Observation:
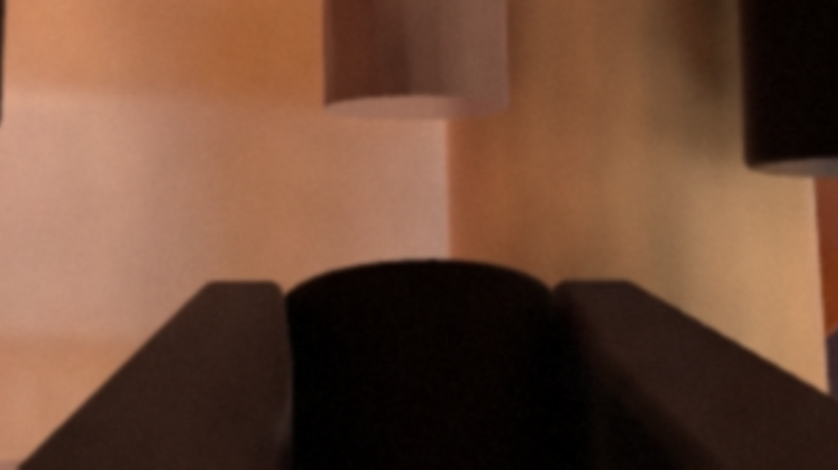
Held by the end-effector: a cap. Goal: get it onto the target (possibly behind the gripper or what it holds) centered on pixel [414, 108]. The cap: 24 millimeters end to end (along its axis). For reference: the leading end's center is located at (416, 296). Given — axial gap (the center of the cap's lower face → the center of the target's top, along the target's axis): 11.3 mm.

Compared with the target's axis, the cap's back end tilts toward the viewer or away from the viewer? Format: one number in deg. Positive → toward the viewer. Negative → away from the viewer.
14

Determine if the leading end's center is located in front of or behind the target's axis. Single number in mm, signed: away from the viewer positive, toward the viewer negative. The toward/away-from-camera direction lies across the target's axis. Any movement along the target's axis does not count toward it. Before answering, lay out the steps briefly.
Leading end at (416, 296), target at (414, 108)
Gap along the axis ≈ 11.3 mm
Pushed straight on, it lands at (412, 86)
Its miss has a component of 22.8 px toward the viewer
Scale that way ≈ 2.41 px/mm
Offset = 22.8 / 2.41 = 9.5 mm
=> -9.5
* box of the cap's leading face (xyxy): [279, 255, 554, 332]
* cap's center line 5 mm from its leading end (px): (420, 390)
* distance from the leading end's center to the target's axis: 9.5 mm
